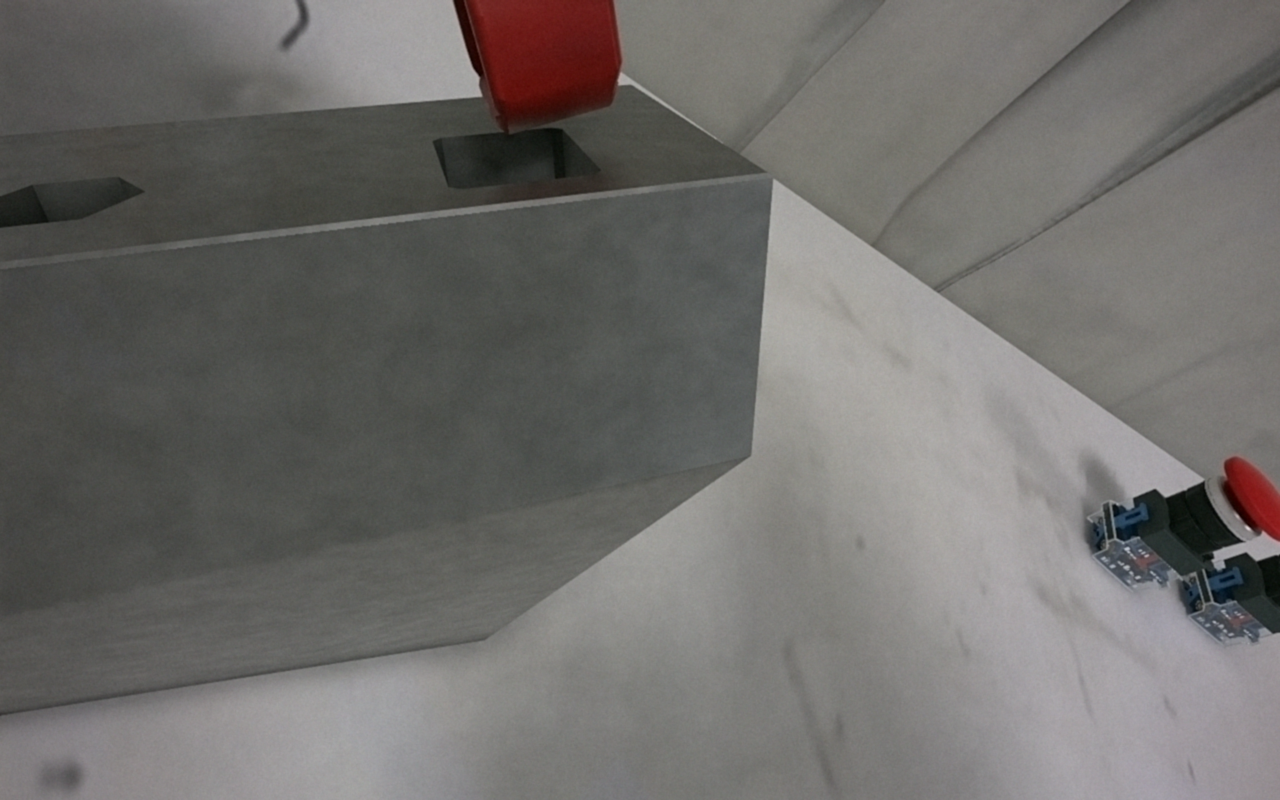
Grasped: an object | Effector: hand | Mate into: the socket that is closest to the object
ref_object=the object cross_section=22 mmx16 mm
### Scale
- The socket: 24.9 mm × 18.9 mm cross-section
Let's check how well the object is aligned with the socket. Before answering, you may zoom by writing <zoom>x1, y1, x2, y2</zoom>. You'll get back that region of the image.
<zoom>340, 0, 840, 500</zoom>
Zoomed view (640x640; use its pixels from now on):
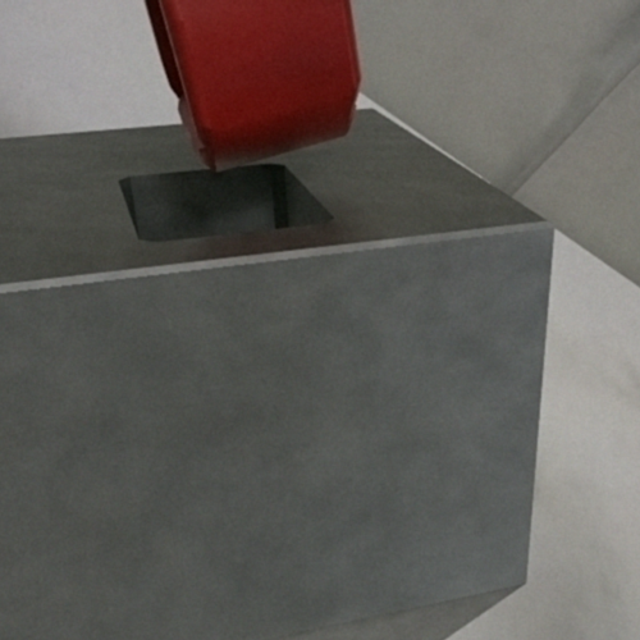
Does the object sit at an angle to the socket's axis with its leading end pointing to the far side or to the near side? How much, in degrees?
far side, 9 degrees
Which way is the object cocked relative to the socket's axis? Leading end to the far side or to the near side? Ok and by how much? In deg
far side, 9 degrees
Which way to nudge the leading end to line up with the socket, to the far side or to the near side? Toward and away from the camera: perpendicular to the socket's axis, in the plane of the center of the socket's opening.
near side
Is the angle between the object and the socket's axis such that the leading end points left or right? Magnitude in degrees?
right, 9 degrees
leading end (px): [271, 138]
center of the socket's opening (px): [219, 198]
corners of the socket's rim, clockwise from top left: [116, 177], [281, 162], [338, 222], [140, 244]
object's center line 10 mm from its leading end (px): [248, 36]
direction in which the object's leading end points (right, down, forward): [0.14, 0.72, 0.67]
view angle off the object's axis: 69 degrees
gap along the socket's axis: 5.4 mm
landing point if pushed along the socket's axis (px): [275, 192]
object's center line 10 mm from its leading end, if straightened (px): [263, 31]
